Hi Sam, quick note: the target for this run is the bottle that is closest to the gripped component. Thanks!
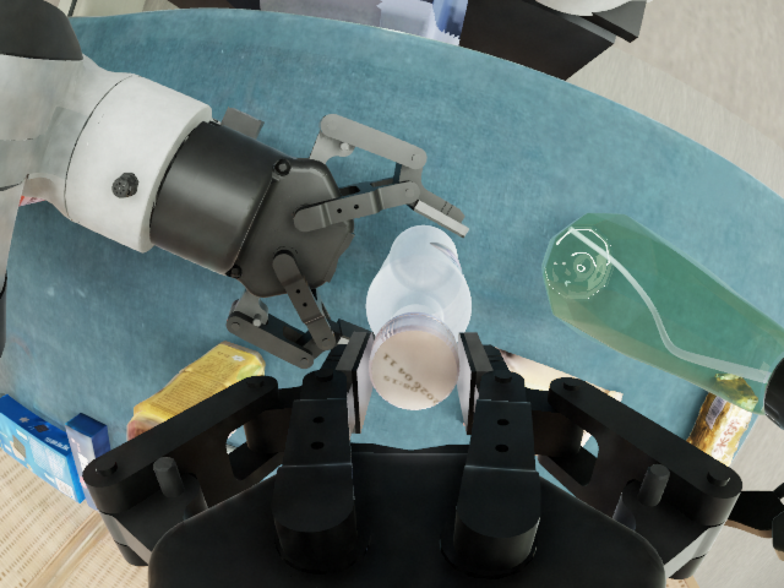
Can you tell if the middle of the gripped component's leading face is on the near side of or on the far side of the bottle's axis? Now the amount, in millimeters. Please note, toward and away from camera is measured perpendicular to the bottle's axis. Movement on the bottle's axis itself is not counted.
1 mm to the near side

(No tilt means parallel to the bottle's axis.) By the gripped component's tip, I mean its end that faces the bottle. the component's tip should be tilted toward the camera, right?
yes

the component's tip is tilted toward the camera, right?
no

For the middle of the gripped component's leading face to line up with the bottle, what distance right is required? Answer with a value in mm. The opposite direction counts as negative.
0

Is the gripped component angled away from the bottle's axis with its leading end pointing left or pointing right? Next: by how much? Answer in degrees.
1° left

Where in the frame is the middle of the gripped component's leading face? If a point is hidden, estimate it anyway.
(415, 353)

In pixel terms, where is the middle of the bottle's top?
(416, 331)

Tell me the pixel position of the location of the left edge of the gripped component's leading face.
(372, 350)

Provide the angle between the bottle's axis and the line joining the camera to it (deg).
19

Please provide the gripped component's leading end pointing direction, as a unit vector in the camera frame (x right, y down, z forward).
[0.06, -0.18, 0.98]

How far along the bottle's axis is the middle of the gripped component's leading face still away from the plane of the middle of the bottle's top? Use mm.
28 mm

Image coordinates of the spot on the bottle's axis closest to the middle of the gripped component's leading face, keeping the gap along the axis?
(414, 354)

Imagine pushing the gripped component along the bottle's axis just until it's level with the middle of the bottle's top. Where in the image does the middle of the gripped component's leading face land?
(416, 329)

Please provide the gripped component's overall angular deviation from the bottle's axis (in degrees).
4
